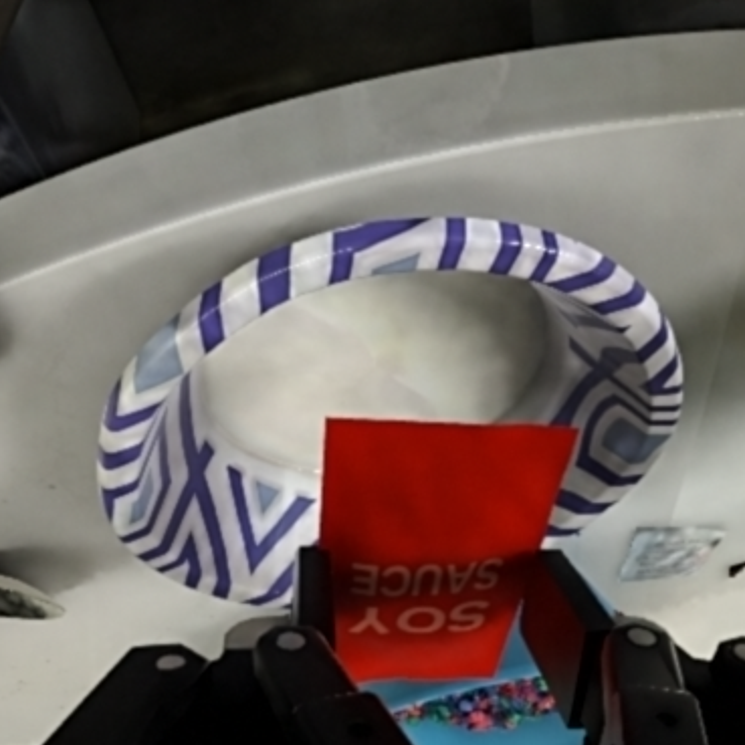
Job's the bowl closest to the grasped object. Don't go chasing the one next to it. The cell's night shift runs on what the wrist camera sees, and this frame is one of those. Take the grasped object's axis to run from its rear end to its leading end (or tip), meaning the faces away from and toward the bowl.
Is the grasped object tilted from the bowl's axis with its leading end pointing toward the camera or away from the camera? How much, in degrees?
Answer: Away, 12.1 degrees
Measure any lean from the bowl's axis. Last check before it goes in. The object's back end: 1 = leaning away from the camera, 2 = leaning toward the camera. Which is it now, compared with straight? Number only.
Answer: 2
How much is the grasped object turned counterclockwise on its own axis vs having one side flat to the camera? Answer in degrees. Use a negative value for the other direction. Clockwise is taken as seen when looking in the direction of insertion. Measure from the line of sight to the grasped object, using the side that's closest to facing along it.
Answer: -12.8
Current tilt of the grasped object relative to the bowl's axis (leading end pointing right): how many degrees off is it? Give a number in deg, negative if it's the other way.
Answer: 3.8
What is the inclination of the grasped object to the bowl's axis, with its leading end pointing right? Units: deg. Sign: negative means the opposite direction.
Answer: 3.8
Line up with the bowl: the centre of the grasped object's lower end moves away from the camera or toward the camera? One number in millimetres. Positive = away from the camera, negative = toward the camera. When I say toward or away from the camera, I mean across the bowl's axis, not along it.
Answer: 11.7
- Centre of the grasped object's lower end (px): (425, 573)
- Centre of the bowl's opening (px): (403, 473)
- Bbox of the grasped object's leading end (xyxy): [310, 414, 584, 680]
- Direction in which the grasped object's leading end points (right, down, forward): [-0.04, -0.78, 0.63]
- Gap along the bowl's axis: 34.2 mm
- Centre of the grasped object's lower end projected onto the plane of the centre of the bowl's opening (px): (396, 446)
